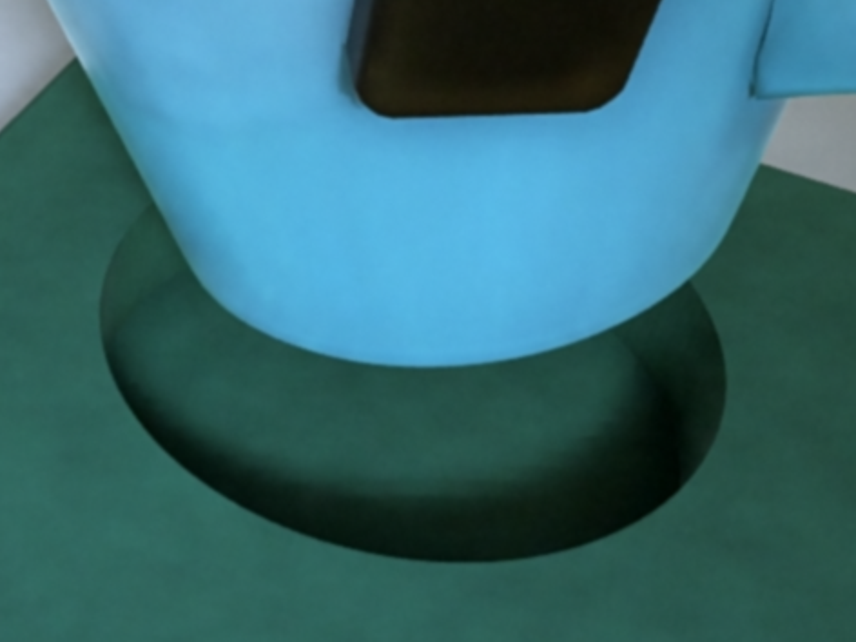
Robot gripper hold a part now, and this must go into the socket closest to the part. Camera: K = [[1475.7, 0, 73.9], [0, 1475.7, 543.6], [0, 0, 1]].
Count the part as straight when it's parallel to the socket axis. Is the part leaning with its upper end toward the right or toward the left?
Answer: Its upper end is leaning toward the left.
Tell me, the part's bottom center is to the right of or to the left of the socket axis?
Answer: right
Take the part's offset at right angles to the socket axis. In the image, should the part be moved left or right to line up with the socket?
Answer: Left
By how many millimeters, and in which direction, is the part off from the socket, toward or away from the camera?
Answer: 11 mm away from the camera
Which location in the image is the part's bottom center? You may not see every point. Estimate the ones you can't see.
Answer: (447, 195)
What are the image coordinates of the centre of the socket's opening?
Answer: (408, 319)
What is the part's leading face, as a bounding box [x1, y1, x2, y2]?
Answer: [184, 51, 737, 375]
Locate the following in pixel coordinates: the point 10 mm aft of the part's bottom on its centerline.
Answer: (444, 125)
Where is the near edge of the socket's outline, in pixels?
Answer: (348, 548)
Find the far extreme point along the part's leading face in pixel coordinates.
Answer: (483, 50)
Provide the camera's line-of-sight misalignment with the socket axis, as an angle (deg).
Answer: 49°
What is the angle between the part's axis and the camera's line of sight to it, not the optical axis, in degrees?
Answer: 55°
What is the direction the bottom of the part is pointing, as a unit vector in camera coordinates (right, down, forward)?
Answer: [0.21, 0.67, 0.72]
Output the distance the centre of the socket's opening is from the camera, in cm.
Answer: 19.2 cm
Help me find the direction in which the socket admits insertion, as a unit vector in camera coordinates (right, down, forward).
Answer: [-0.02, 0.63, 0.78]
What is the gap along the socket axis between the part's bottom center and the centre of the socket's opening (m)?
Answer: 0.012 m
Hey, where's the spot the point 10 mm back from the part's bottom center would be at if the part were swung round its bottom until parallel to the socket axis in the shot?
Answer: (465, 126)
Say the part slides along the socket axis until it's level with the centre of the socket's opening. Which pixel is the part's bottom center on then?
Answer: (428, 267)
